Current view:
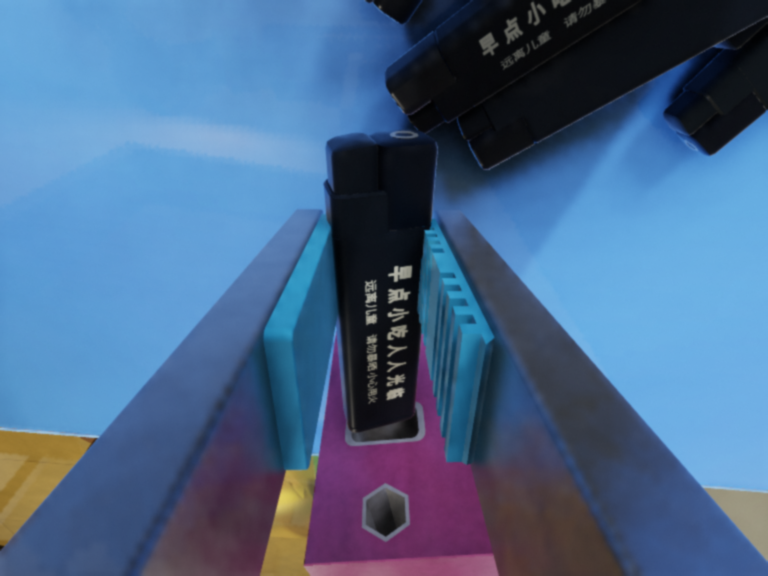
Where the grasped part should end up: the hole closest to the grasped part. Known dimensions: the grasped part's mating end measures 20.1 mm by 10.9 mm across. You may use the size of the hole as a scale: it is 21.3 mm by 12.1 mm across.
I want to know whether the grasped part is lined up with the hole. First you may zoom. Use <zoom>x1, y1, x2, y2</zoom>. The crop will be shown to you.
<zoom>230, 170, 550, 490</zoom>
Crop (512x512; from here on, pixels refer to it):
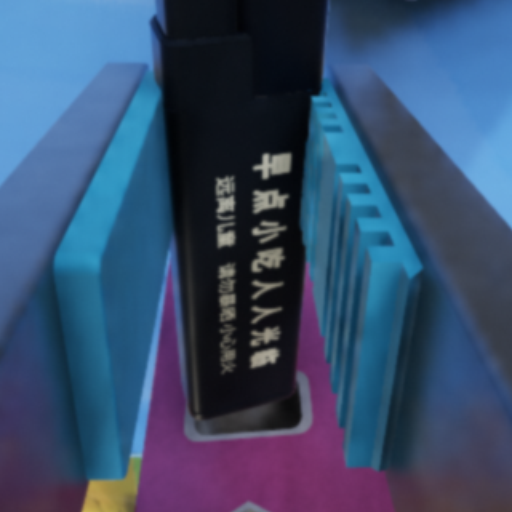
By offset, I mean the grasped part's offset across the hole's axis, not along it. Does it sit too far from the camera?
No.
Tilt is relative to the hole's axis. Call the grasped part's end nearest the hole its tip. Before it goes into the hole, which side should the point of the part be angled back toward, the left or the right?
It should be angled back toward the right.
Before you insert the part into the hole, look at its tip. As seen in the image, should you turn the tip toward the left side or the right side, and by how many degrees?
The right side, 8 degrees
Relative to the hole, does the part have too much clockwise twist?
No.
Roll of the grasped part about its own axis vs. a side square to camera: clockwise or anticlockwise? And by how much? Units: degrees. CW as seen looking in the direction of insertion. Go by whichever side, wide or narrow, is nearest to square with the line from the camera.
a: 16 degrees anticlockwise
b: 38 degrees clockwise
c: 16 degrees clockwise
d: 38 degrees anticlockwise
a
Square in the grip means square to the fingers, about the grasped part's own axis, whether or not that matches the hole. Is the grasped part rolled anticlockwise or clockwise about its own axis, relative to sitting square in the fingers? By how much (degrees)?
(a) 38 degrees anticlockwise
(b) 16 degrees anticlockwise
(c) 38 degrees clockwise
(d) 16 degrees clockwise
b
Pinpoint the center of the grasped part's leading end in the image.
(238, 387)
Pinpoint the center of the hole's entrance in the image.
(247, 404)
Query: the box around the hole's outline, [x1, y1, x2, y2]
[193, 374, 303, 436]
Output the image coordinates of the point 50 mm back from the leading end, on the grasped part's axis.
(237, 162)
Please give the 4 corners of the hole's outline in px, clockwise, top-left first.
(197, 383), (298, 374), (303, 427), (193, 436)
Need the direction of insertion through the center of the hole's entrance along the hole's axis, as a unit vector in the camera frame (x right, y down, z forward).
[0.13, 0.79, 0.59]
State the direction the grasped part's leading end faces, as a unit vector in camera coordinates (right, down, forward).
[-0.01, 0.81, 0.58]
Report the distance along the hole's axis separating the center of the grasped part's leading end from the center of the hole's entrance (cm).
0.99 cm
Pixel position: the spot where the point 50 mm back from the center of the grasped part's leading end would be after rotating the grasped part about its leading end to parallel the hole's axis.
(188, 169)
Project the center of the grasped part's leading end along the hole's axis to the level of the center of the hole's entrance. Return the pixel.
(245, 417)
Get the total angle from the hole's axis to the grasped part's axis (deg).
8 degrees
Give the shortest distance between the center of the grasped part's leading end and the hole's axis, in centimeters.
0.28 cm
